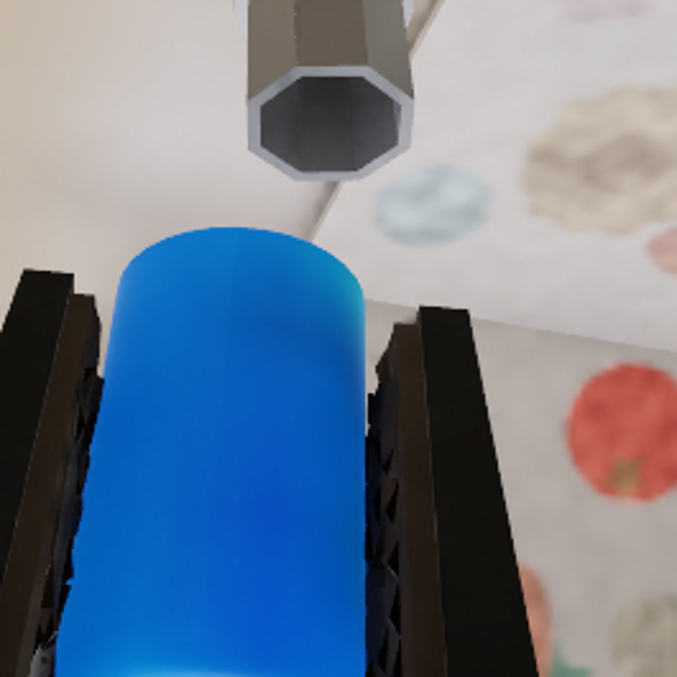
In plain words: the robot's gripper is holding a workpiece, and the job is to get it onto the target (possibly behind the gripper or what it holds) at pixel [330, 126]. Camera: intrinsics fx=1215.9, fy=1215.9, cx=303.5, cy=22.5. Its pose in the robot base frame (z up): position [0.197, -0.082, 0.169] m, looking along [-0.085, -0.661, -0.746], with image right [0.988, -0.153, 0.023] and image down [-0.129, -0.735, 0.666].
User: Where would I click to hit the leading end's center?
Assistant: (241, 299)
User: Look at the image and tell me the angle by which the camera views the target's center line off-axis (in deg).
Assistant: 47°
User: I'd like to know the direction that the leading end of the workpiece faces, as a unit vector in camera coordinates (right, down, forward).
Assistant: [0.03, -0.69, 0.72]
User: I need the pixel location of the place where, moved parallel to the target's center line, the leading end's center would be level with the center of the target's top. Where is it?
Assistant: (244, 155)
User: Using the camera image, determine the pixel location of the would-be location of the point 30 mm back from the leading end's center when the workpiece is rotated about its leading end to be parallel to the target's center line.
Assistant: (235, 617)
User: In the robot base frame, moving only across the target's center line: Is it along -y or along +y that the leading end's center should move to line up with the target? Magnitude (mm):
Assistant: +y, 3.0 mm
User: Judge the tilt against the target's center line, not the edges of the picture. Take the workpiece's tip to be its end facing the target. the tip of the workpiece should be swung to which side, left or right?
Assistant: left
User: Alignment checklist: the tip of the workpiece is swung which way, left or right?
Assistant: right
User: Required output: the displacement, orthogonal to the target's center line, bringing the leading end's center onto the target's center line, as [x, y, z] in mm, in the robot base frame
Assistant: [9.8, 3.0, 0.0]
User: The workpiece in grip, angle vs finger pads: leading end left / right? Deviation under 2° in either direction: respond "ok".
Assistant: ok
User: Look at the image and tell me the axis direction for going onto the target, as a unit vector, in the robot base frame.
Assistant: [0.00, 0.00, -1.00]
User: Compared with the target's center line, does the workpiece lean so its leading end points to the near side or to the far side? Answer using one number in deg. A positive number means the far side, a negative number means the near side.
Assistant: -2
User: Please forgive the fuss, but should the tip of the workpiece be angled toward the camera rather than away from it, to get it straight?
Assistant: No
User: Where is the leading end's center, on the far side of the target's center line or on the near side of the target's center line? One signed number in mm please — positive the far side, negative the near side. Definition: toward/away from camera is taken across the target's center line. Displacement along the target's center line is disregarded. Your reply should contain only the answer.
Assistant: 4.5
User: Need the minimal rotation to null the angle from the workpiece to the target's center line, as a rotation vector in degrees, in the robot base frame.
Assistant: [-2, 4, 0]
